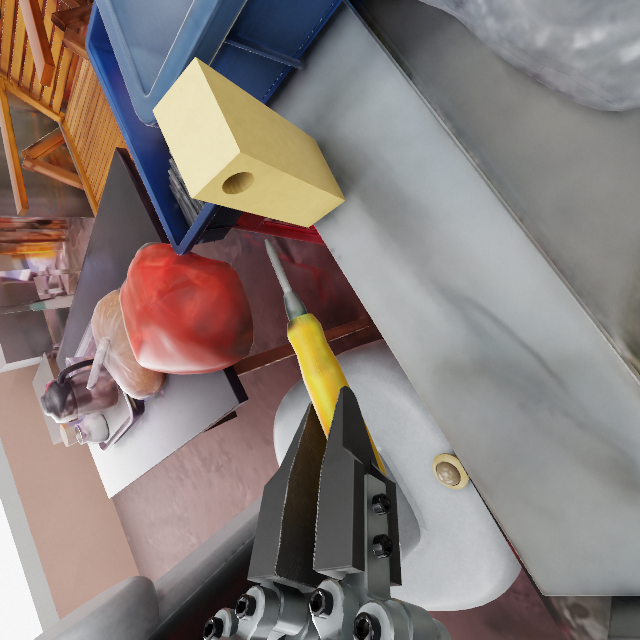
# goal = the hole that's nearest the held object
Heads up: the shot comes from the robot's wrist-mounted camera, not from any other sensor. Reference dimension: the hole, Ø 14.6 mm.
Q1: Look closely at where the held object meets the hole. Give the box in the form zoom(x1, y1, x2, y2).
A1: zoom(150, 130, 360, 340)
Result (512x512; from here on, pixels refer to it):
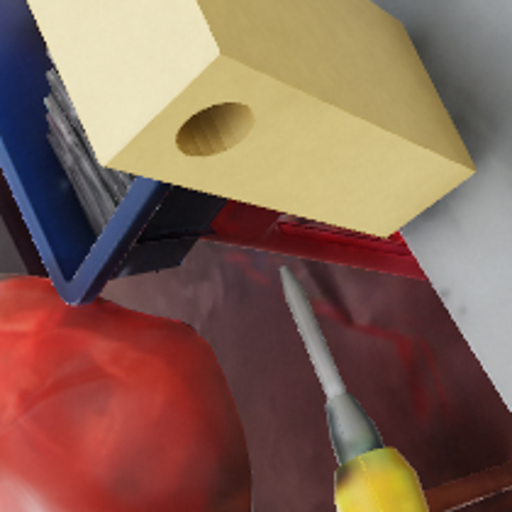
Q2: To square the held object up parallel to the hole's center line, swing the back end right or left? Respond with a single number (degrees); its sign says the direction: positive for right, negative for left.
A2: 2.3
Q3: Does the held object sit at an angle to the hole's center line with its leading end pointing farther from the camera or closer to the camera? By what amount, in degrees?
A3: Farther, 5.4°
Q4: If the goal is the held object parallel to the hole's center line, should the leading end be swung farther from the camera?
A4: No
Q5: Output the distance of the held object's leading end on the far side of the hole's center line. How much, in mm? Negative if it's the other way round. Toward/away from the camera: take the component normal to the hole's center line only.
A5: 4.0
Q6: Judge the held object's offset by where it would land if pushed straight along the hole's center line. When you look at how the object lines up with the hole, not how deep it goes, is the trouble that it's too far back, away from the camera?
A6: Yes
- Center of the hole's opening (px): (215, 130)
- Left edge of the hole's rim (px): (177, 147)
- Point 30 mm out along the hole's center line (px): (285, 279)
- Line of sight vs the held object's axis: 62.3°
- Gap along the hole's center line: 26.4 mm
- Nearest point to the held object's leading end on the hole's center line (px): (276, 261)
